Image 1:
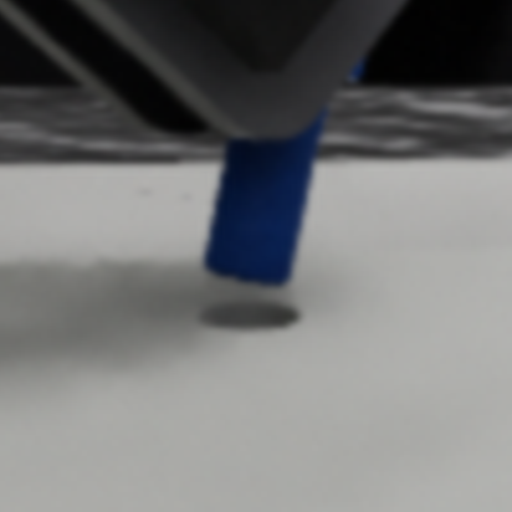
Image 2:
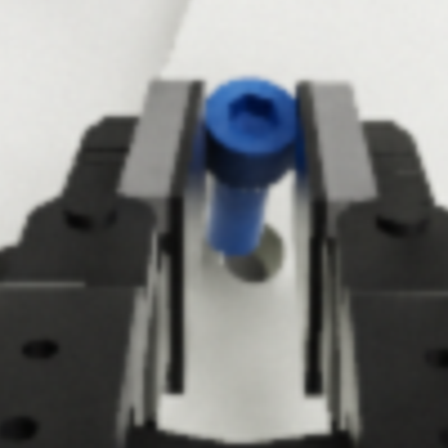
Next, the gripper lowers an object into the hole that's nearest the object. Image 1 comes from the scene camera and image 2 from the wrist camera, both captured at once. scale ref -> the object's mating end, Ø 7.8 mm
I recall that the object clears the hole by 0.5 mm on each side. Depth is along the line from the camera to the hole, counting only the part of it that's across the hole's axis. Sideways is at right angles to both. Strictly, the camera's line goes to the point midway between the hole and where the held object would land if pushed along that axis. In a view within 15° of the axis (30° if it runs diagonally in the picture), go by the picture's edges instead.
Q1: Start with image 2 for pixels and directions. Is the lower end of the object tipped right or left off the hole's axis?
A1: right

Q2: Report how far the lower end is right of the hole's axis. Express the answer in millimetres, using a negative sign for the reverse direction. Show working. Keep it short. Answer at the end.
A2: Lower end at (232, 234), hole at (253, 250)
Gap along the axis ≈ 2.3 mm
Pushed straight in, it lands at (229, 240)
Its miss has a component of 25.3 px left
Scale that way ≈ 7.21 px/mm
Offset = 25.3 / 7.21 = 3.5 mm
So: -3.5

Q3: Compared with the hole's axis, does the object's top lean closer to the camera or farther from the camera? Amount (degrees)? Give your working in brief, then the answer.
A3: Lower end at (232, 234)
20 mm back along its center line: (247, 146)
If it were straight, that would be at (257, 180)
The difference has a component of 28.1 px farther from the camera
At about 7.29 px/mm, that's 28.1 / 7.29 = 3.9 mm
Its top leans asin(3.9 / 20) = 11° that way, so its lower end points closer to the camera
So: farther, 11 deg

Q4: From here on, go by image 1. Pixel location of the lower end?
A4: (245, 277)

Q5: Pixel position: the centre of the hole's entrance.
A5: (247, 313)

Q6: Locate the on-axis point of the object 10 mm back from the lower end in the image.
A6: (268, 165)

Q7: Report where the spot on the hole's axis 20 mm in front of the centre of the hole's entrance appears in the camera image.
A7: (250, 81)

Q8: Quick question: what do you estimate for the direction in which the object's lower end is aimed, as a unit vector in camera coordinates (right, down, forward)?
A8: [-0.21, 0.97, 0.08]

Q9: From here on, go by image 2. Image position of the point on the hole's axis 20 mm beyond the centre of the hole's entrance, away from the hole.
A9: (279, 199)

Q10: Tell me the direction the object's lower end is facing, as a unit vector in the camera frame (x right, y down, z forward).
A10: [-0.10, 0.70, 0.71]

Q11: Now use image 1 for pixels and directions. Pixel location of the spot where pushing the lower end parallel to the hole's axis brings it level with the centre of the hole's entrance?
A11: (245, 302)

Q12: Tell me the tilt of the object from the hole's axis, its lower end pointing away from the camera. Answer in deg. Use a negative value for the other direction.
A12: -9

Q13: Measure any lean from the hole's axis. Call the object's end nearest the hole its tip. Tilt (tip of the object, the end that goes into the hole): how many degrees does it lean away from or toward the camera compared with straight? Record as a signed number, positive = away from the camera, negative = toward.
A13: -9°
